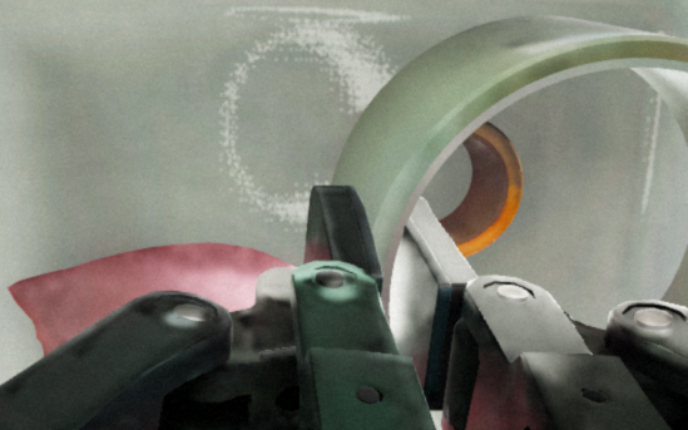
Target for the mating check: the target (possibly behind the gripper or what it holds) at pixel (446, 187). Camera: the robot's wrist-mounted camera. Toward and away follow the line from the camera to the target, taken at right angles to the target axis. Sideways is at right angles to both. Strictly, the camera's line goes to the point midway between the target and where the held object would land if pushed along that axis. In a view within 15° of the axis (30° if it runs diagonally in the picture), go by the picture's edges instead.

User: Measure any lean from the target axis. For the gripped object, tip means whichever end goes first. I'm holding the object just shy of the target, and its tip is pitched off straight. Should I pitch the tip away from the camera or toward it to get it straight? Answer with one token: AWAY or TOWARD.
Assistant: TOWARD
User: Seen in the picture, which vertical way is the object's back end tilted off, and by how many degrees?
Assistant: Down, 7°
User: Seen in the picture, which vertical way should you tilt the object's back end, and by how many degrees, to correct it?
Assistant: Up, 7°
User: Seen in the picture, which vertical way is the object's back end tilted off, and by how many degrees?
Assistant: Down, 7°
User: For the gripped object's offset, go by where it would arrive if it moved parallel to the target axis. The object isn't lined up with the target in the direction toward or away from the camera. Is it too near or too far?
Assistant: Too near
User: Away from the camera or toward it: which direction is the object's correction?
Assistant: Away from the camera.
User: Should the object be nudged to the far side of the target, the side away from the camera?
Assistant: Yes
